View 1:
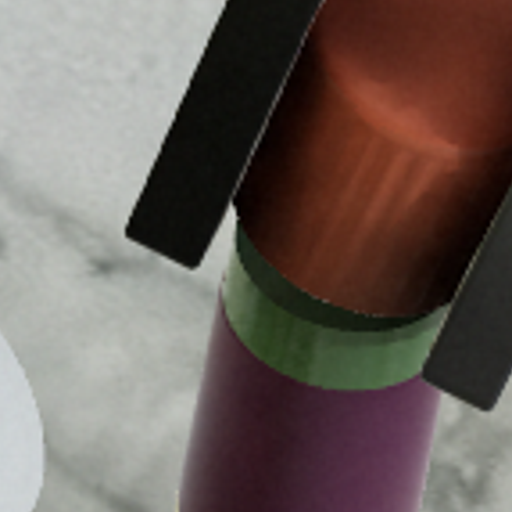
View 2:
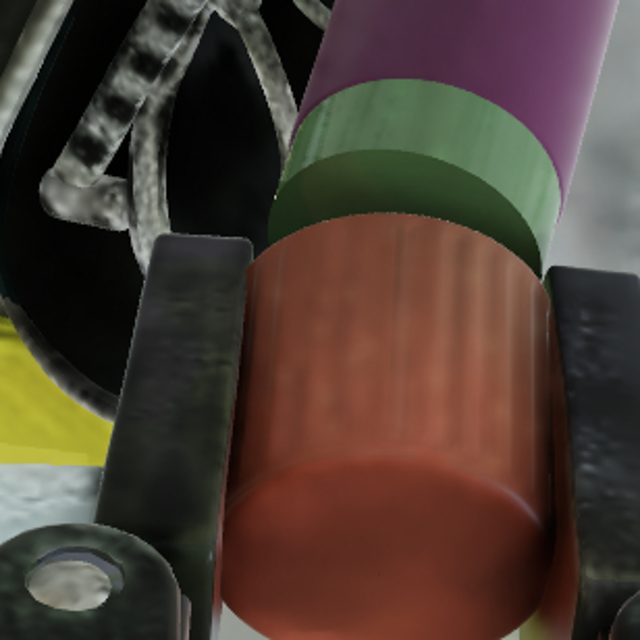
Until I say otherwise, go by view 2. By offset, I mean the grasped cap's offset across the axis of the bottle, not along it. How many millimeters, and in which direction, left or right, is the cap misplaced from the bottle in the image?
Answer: 0.7 mm, right
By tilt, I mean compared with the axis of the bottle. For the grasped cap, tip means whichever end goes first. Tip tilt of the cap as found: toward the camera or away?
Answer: As found, the tip is tilted 3° away from the camera.
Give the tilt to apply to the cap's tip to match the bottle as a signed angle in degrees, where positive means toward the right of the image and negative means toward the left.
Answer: +10°
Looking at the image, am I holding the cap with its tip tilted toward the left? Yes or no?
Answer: Yes
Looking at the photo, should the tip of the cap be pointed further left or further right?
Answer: It should be pointed further right.
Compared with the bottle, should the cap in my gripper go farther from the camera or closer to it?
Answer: It should go closer to the camera.
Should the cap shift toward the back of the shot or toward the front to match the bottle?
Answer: Toward the front
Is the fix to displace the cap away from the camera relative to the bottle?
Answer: No
